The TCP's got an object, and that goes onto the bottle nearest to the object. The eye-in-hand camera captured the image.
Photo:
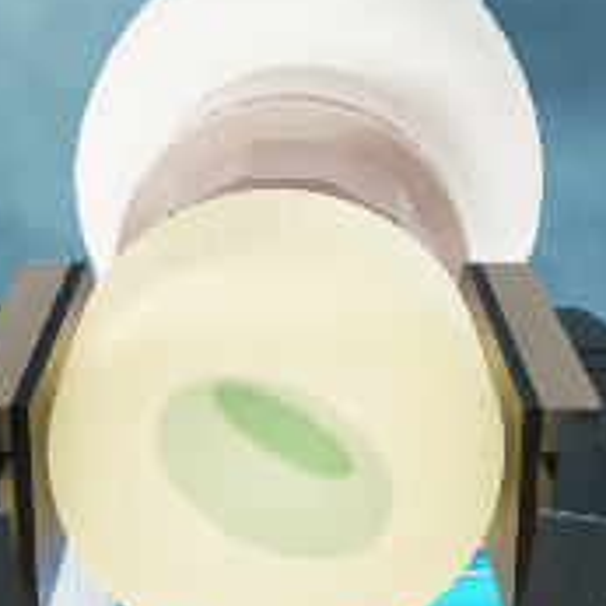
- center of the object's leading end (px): (276, 377)
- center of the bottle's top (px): (282, 327)
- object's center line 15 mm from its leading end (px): (275, 452)
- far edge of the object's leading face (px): (245, 552)
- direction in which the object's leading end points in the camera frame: [0.00, -0.29, 0.96]
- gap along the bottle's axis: 12.6 mm
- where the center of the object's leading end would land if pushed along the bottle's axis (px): (284, 326)
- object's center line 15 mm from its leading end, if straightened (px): (263, 450)
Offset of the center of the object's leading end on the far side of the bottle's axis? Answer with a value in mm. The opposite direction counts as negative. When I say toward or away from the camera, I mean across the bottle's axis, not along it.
-0.1
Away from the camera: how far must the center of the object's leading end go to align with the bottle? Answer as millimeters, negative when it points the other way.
0.1
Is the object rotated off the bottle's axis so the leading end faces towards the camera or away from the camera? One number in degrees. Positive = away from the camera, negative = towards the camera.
0
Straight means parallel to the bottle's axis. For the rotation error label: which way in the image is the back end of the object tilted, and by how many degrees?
Right, 4°
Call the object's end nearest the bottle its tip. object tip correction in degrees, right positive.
4
